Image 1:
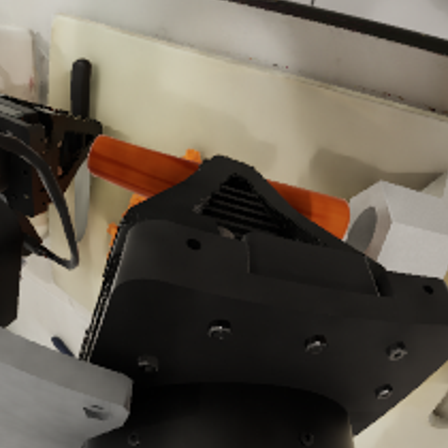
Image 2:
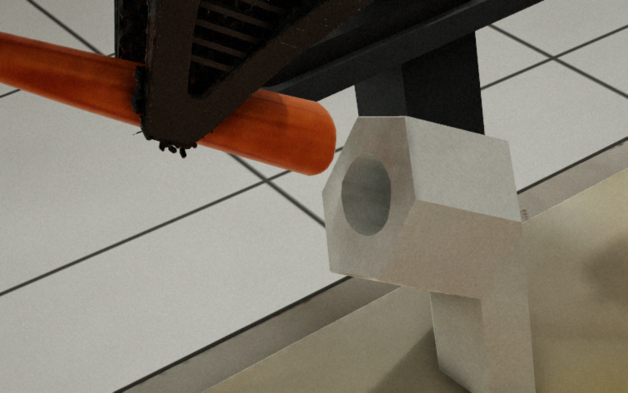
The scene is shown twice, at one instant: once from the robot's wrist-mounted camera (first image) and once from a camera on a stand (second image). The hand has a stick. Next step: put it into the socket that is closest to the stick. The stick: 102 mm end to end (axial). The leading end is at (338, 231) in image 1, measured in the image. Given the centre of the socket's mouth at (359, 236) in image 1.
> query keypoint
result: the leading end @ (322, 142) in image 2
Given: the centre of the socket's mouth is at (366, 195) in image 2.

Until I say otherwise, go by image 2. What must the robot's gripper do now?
Shift the stick 12.0 mm down in the image and 3.2 mm closer to the camera. Then guide it straight in.
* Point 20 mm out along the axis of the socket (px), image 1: (318, 225)
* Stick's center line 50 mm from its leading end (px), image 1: (221, 198)
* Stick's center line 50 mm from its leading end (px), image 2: (162, 100)
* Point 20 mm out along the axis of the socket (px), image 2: (305, 182)
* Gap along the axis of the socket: 16.0 mm
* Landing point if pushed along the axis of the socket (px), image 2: (370, 153)
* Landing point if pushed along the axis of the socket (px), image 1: (371, 240)

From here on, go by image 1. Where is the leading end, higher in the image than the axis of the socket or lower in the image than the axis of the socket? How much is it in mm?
Lower, 0.1 mm

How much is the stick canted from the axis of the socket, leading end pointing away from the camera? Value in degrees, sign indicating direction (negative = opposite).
1
